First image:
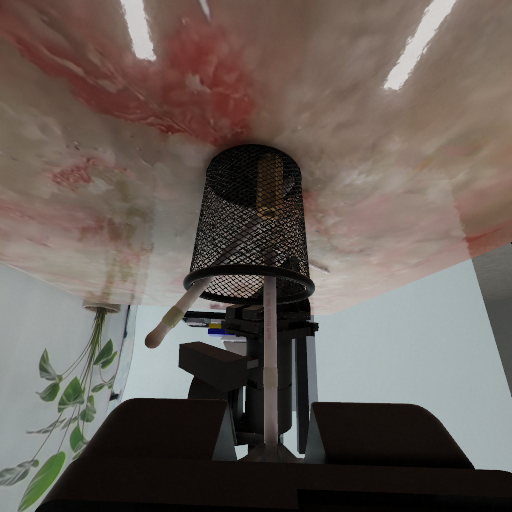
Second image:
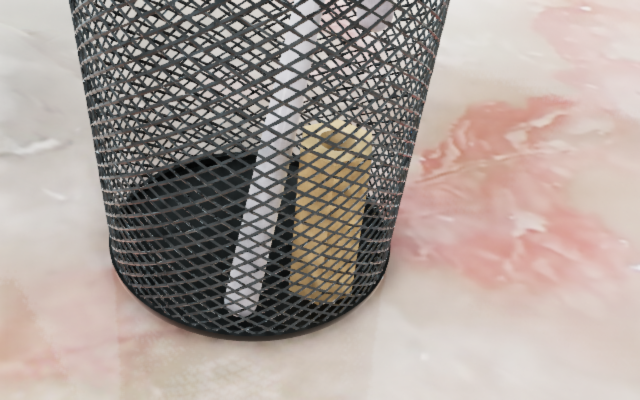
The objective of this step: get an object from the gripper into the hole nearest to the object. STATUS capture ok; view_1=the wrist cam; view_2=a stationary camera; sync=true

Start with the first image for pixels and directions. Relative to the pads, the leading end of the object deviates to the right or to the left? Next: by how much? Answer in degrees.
0°

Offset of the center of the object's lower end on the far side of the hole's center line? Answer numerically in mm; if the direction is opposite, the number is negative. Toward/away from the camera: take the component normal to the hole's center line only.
-4.9

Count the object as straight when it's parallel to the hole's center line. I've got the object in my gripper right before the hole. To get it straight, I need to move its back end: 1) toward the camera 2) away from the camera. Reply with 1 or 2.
1

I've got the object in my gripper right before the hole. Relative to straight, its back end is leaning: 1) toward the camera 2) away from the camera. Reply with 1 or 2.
2

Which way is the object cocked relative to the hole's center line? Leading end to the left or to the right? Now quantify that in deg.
Left, 1°

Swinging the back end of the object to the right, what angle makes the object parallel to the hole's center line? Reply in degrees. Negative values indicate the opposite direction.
-1
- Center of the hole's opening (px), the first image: (269, 213)
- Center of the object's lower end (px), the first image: (269, 248)
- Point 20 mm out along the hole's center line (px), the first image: (269, 240)
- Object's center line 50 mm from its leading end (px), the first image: (270, 332)
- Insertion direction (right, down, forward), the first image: [0.03, -0.93, 0.37]
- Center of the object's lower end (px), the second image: (374, 30)
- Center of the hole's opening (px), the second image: (337, 140)
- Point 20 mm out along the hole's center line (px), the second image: (346, 61)
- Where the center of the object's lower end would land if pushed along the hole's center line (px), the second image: (358, 144)
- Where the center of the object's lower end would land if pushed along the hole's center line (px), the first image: (270, 209)

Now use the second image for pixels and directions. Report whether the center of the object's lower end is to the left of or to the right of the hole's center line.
Right

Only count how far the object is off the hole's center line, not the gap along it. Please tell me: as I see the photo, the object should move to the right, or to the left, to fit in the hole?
To the left
